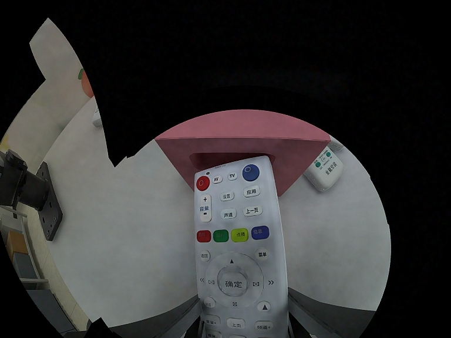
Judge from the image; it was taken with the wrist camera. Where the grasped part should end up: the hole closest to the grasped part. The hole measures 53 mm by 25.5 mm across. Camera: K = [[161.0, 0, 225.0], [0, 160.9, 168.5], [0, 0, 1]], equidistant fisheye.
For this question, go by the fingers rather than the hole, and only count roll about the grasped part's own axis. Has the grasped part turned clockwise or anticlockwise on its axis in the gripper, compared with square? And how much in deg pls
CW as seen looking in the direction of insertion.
anticlockwise, 18 degrees

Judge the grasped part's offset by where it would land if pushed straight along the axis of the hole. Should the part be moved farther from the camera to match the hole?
No

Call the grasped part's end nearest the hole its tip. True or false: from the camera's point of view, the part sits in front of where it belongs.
False

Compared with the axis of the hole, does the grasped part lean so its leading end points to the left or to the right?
left

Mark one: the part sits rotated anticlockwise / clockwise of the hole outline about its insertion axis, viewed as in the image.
anticlockwise

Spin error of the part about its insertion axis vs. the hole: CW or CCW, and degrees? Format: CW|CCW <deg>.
CCW 21
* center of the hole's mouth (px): (232, 162)
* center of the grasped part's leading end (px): (232, 167)
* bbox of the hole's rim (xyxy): [189, 152, 275, 171]
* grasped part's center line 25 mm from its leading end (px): (235, 204)
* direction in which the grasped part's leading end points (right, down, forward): [-0.06, -0.90, 0.44]
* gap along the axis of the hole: 1.6 mm
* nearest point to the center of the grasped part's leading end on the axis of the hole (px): (232, 165)
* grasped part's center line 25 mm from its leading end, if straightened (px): (231, 205)
